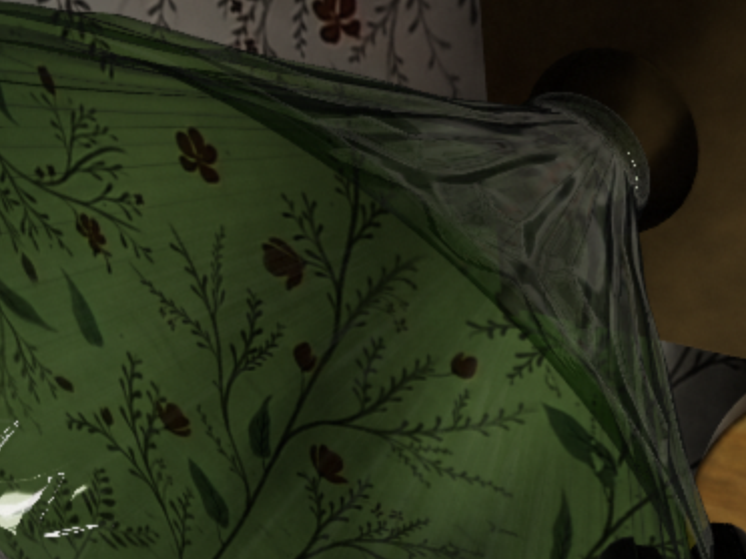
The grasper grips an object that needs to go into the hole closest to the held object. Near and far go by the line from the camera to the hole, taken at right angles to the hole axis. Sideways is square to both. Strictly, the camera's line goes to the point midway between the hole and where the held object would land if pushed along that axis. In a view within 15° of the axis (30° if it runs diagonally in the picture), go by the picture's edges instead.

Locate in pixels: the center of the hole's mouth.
(607, 144)
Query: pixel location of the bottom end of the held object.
(574, 168)
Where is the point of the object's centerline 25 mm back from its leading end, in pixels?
(508, 235)
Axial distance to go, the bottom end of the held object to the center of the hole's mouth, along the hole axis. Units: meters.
0.0074 m
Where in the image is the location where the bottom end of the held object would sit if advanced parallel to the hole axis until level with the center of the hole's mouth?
(591, 157)
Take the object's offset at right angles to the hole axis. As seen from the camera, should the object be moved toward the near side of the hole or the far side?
near
